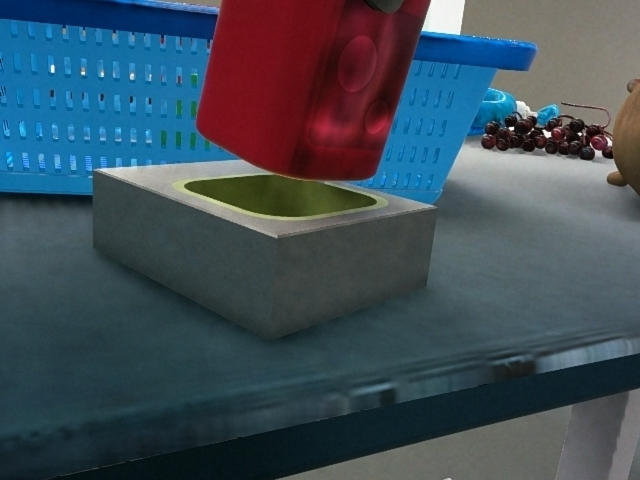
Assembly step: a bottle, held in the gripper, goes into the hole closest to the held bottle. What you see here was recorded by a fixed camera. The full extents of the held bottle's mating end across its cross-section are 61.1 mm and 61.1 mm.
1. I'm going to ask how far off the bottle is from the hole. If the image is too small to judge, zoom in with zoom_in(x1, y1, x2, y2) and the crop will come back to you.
zoom_in(110, 0, 450, 340)
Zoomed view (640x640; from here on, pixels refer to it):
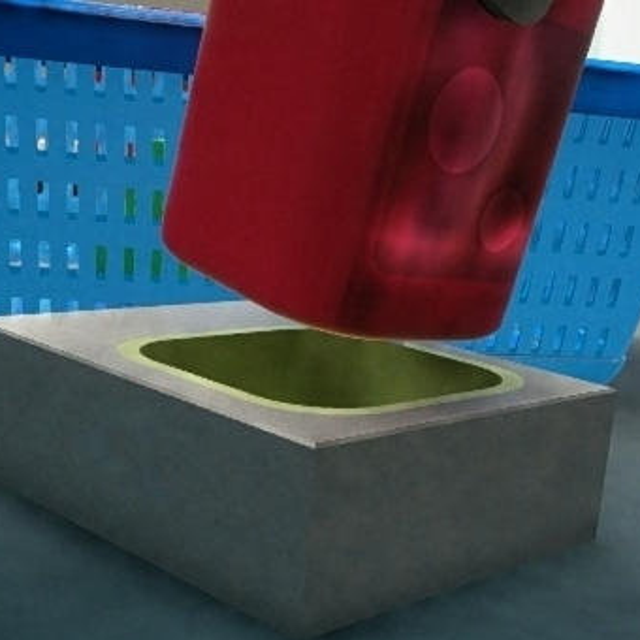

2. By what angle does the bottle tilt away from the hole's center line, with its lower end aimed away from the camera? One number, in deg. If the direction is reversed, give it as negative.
+4

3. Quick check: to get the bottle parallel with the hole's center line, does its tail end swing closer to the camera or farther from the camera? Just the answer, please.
Farther

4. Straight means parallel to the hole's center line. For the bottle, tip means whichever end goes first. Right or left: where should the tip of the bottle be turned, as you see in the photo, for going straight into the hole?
right
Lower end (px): (329, 296)
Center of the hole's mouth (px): (322, 363)
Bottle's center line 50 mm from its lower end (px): (393, 54)
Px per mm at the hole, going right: 4.8
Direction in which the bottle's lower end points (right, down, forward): [-0.27, 0.91, 0.32]
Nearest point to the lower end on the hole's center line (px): (327, 299)
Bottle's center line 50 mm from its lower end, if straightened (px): (348, 46)
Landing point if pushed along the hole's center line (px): (324, 358)
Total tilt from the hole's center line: 11°
